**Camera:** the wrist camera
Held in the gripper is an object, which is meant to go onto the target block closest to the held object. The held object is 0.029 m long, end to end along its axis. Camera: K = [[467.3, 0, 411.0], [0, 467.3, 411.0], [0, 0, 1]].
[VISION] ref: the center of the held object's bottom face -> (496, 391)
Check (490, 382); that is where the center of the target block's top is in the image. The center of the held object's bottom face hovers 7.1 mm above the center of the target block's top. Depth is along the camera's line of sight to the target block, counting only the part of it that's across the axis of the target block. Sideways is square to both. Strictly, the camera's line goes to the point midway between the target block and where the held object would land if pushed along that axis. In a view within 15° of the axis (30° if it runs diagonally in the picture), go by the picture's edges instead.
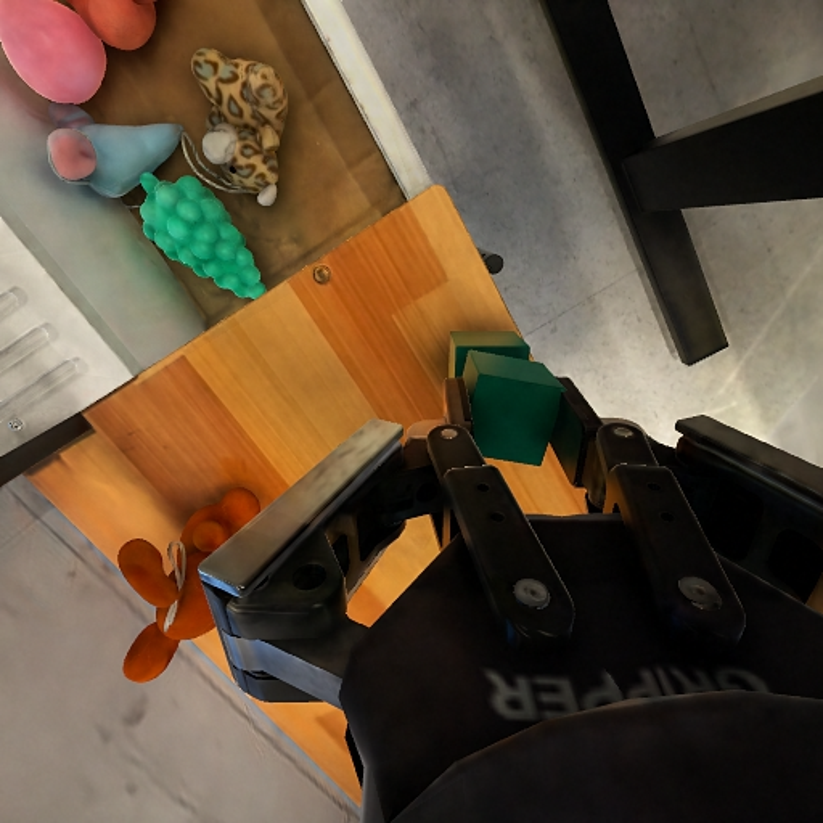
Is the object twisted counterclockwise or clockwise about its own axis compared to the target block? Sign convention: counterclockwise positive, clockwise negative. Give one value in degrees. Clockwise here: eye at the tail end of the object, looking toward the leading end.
-10

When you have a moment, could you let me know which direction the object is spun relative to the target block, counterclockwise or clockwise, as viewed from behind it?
Clockwise

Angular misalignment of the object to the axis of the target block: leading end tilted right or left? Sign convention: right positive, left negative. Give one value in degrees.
0

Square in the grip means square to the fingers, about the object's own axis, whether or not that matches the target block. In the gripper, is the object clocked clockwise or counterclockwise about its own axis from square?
clockwise

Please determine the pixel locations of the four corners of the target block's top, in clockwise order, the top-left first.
(455, 346), (531, 345), (524, 417), (452, 417)

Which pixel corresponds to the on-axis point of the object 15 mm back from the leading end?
(503, 406)

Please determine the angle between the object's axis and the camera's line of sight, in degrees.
23

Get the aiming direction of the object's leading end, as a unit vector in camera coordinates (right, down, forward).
[0.00, -0.39, 0.92]

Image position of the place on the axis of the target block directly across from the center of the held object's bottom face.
(493, 388)

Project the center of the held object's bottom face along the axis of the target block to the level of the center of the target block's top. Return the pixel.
(493, 385)

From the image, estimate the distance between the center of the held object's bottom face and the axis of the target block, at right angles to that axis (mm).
1.8

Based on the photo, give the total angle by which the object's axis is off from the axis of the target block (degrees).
1
